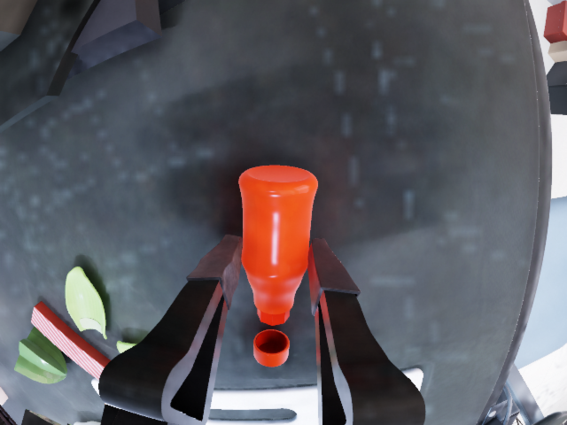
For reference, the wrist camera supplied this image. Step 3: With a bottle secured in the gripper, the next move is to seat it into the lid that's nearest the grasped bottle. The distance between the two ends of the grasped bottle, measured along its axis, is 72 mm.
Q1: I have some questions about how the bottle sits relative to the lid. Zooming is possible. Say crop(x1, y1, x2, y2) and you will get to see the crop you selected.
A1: crop(190, 200, 370, 380)
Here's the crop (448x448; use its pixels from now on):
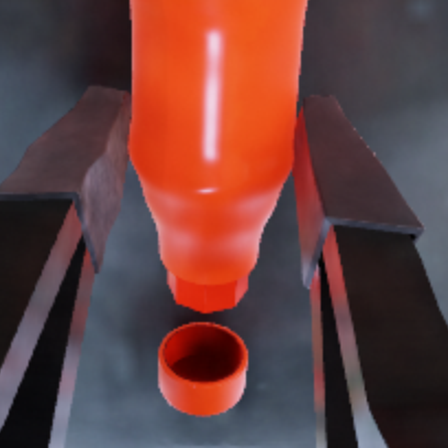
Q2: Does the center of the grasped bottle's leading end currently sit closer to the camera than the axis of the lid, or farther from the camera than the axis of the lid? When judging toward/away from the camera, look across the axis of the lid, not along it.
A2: Closer
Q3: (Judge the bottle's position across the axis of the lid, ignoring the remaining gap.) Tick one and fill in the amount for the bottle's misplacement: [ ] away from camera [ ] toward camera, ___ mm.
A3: Toward camera, 5 mm
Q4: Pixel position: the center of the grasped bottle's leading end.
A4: (207, 285)
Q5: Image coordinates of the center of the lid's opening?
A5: (203, 352)
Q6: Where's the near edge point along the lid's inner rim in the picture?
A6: (201, 381)
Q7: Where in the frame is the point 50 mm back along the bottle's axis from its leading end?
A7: (216, 60)
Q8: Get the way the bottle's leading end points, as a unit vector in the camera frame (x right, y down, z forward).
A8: [-0.05, 0.92, 0.39]
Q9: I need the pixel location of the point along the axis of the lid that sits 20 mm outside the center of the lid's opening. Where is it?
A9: (205, 290)
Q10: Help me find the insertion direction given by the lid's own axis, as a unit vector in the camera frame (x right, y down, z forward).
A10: [-0.05, 0.92, 0.39]
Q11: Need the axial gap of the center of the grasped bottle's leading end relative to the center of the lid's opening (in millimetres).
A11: 26 mm
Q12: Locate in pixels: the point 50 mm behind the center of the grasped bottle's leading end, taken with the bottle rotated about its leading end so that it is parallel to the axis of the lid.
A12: (218, 59)
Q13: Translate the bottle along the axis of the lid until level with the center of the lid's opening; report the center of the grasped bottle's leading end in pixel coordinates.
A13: (203, 368)
